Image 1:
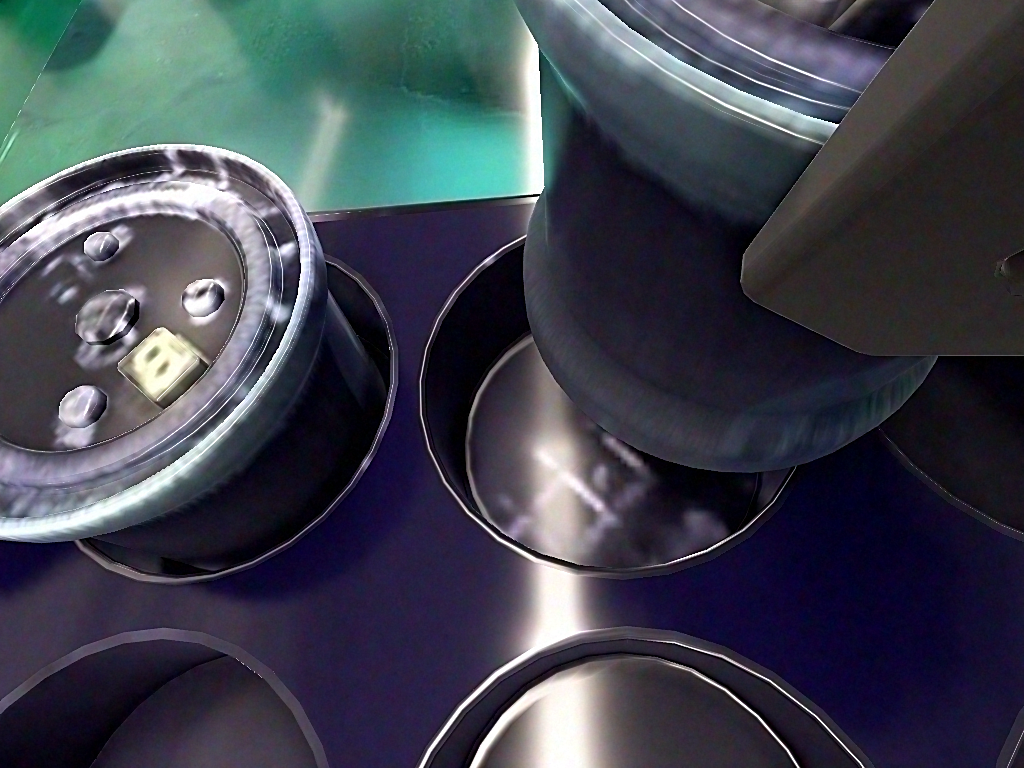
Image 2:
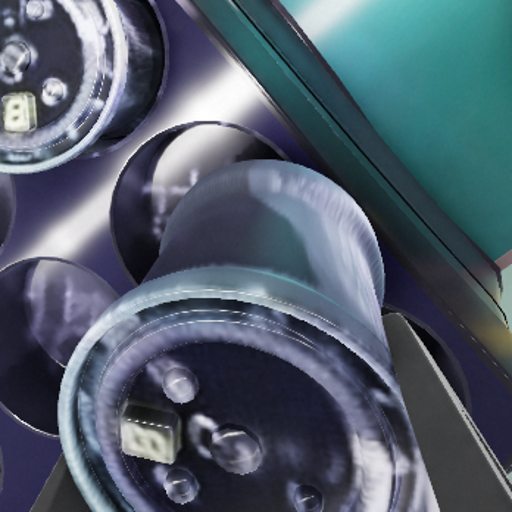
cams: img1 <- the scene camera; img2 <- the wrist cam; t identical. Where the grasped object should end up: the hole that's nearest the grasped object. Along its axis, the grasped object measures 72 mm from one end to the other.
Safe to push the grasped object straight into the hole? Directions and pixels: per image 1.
No. Swing the grasped object's back end 5.1 degrees left and 3.9 degrees away from the camera, pivoting on its leading end. Shift the grasped object 17.1 mm left and 16.9 mm towards the camera. Then slide it straight in.
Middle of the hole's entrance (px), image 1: [606, 372]
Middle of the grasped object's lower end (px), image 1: [714, 289]
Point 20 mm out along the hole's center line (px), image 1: [608, 315]
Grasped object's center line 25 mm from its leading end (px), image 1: [756, 202]
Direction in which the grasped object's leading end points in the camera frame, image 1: [0.05, 0.37, 0.93]
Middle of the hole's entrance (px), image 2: [206, 224]
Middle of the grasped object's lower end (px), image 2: [268, 258]
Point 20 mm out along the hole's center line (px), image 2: [193, 246]
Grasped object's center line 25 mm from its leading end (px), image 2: [260, 304]
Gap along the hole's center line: 7.5 mm
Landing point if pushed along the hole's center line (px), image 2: [270, 249]
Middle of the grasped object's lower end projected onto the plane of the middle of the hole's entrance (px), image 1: [708, 311]
